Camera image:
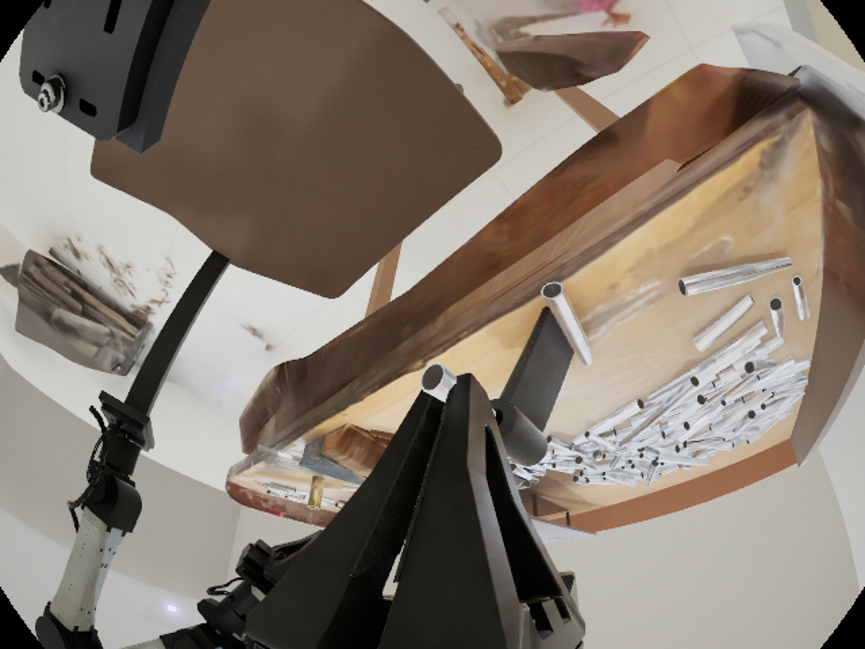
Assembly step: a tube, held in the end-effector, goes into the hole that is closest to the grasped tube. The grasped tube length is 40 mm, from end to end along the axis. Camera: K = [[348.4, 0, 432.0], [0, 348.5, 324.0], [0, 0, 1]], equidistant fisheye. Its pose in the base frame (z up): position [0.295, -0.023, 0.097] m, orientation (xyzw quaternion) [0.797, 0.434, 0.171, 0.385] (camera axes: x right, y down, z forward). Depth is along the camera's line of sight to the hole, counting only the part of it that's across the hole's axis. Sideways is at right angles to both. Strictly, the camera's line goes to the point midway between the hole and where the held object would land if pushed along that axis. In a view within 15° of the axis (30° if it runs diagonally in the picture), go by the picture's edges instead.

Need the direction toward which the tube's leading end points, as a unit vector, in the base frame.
[0.99, -0.09, -0.15]

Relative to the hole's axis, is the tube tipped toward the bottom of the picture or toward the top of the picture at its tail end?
down

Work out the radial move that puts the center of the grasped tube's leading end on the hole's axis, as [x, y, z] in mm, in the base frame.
[0.0, -2.8, -3.9]

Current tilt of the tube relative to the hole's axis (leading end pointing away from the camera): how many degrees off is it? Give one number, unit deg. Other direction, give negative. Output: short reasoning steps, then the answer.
If it were straight, the tube would be seen about 36° from end-on
It's seen about 26° from end-on
Its tail end leans 36 - 26 = 10° nearer to the camera, so its leading end points further from the camera
Answer: 10

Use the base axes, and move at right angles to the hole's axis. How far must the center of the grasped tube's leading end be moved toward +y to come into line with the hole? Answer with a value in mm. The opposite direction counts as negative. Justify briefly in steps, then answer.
Move toward the bottom of the picture ≈ -0.6 mm, along [0.00, -0.73, 0.68]
Move further from the camera ≈ 4.8 mm, along [0.00, -0.68, -0.73]
y: -0.6 × -0.73 + 4.8 × -0.68 = -2.8 mm
Answer: -2.8

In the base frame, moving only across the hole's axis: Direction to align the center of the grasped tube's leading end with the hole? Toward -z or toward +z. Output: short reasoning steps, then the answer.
Move toward the bottom of the picture ≈ -0.6 mm, along [0.00, -0.73, 0.68]
Move further from the camera ≈ 4.8 mm, along [0.00, -0.68, -0.73]
z: -0.6 × 0.68 + 4.8 × -0.73 = -3.9 mm
Answer: -z

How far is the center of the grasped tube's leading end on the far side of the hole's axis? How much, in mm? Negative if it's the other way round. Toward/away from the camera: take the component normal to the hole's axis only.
-4.8

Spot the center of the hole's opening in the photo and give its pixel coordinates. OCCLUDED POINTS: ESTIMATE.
(494, 419)

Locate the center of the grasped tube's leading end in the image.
(488, 416)

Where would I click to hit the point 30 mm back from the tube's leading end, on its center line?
(449, 389)

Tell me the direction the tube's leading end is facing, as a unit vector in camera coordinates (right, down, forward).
[0.49, 0.47, 0.73]

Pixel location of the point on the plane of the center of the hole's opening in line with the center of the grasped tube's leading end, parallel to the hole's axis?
(501, 426)

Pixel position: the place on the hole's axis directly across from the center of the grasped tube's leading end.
(481, 408)
